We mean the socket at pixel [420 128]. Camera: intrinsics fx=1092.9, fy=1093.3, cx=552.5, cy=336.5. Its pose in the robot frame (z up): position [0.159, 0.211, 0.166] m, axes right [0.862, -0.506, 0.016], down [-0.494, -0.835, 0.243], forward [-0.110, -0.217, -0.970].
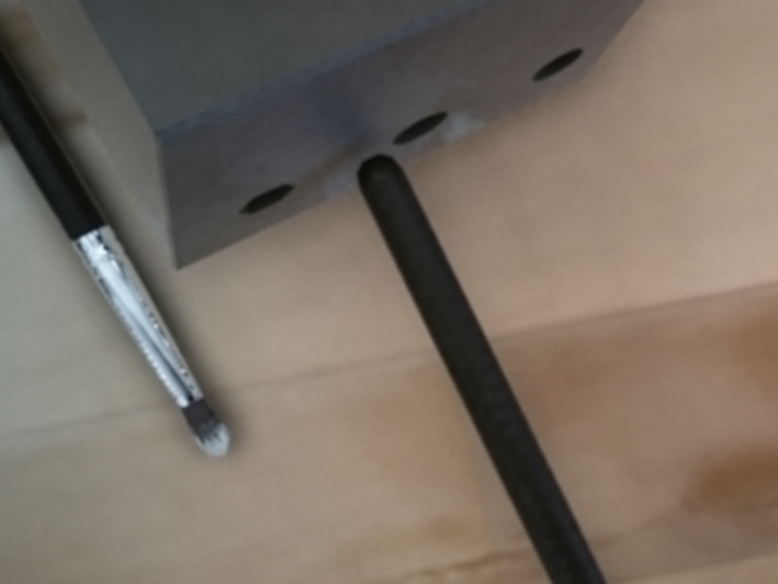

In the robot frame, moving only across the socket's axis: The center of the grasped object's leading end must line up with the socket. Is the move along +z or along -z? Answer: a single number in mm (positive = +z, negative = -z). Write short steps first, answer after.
Move right ≈ 5.9 mm, along [0.99, -0.03, -0.14]
Move farther from the camera ≈ 6.5 mm, along [-0.15, -0.23, -0.96]
z: 5.9 × -0.14 + 6.5 × -0.96 = -7.1 mm
Answer: -7.1
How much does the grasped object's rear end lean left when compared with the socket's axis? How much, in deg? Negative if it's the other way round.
4
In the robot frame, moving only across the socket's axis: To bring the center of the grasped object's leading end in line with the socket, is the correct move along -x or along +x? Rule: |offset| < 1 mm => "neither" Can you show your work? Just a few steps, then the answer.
Move right ≈ 5.9 mm, along [0.99, -0.03, -0.14]
Move farther from the camera ≈ 6.5 mm, along [-0.15, -0.23, -0.96]
x: 5.9 × 0.99 + 6.5 × -0.15 = 4.9 mm
Answer: +x
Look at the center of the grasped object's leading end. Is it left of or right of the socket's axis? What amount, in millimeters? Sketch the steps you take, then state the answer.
Leading end at (370, 157), socket at (420, 128)
Gap along the axis ≈ 1.6 mm
Pushed straight in, it lands at (362, 143)
Its miss has a component of 57.3 px left
Scale that way ≈ 9.78 px/mm
Offset = 57.3 / 9.78 = 5.9 mm
Answer: 5.9 mm left
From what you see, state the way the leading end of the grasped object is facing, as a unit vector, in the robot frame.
[0.10, 0.99, 0.01]
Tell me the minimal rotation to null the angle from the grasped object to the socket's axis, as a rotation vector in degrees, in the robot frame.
[-14, 1, 6]
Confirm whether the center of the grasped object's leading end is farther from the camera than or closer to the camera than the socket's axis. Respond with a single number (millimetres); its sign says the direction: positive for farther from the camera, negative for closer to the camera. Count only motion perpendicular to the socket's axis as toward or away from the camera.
-6.5
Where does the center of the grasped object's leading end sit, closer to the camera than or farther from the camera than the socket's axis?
Closer
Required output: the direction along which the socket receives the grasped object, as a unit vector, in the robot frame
[0.00, 0.97, -0.23]
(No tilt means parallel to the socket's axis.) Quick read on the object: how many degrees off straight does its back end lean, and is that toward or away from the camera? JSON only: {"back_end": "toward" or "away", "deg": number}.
{"back_end": "away", "deg": 15}
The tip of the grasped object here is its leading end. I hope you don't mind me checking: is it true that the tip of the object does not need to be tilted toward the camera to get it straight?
Yes
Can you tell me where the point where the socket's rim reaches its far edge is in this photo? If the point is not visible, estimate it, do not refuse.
(423, 135)
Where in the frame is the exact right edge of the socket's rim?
(447, 113)
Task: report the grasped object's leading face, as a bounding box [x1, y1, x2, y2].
[350, 148, 390, 166]
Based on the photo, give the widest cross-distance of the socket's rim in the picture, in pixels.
62
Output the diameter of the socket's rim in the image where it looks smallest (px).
15
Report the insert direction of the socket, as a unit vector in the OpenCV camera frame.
[-0.50, -0.87, 0.01]
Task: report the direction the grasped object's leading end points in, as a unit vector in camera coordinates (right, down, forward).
[-0.41, -0.88, -0.24]
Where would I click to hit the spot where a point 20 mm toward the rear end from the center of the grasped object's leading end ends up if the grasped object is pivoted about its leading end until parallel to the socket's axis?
(470, 332)
